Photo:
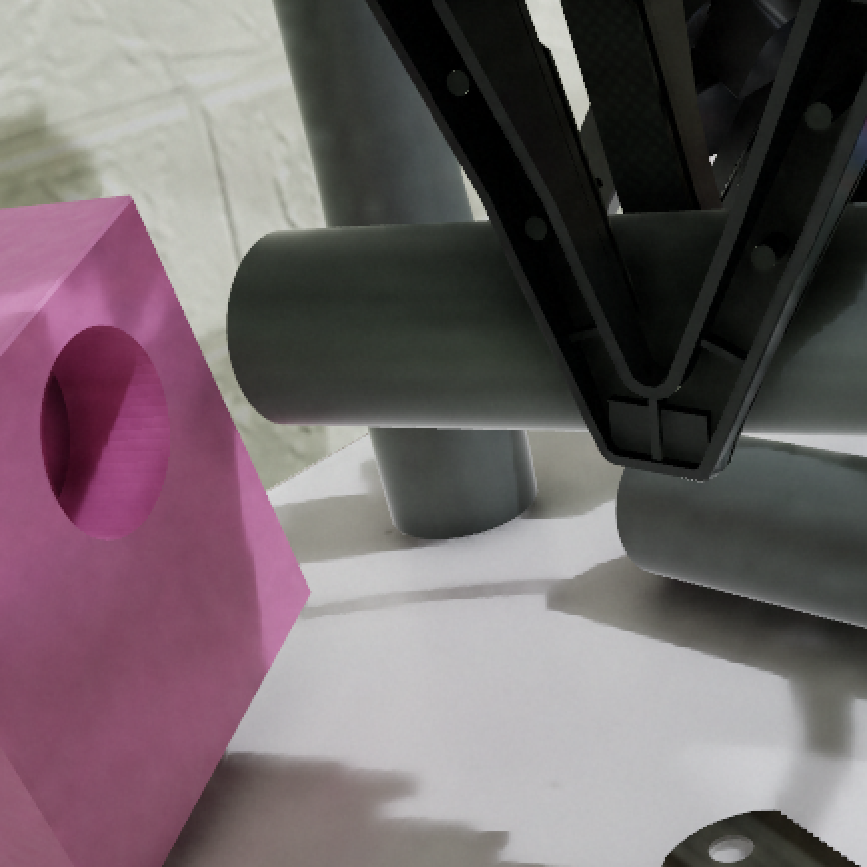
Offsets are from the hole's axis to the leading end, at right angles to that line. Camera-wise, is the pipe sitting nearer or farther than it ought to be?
farther

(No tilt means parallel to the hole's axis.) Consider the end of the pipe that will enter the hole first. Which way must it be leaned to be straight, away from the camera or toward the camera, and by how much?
Toward the camera, 6°

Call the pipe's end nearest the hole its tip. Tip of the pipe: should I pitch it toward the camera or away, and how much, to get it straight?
Toward, 6°

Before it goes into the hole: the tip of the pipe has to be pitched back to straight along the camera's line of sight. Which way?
Toward the lens

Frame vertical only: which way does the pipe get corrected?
Toward the bottom

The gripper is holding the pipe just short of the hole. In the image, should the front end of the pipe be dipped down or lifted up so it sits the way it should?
down

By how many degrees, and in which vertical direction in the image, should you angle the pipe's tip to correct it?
3° down
